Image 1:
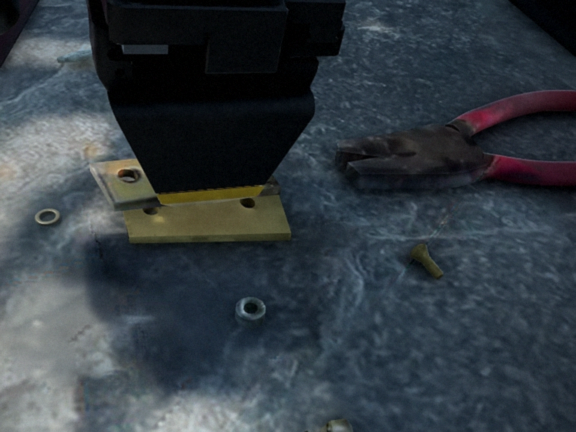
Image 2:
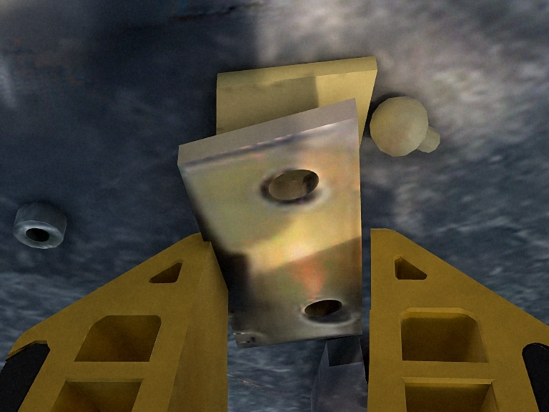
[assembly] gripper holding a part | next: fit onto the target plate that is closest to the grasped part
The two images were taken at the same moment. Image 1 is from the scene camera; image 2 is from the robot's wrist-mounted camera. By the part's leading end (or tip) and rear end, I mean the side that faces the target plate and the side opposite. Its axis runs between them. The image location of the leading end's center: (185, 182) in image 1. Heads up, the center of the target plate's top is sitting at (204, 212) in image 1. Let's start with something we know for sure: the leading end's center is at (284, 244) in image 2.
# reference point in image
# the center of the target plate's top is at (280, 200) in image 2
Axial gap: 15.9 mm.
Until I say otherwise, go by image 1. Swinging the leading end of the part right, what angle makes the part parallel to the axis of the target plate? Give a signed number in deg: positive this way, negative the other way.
1

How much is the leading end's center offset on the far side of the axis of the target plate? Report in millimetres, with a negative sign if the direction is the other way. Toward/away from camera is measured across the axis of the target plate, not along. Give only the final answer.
-0.2
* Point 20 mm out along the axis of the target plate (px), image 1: (204, 173)
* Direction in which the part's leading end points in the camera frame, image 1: [-0.11, 0.75, 0.65]
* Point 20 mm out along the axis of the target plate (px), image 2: (281, 284)
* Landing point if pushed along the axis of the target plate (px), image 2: (282, 177)
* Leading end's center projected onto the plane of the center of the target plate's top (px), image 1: (186, 212)
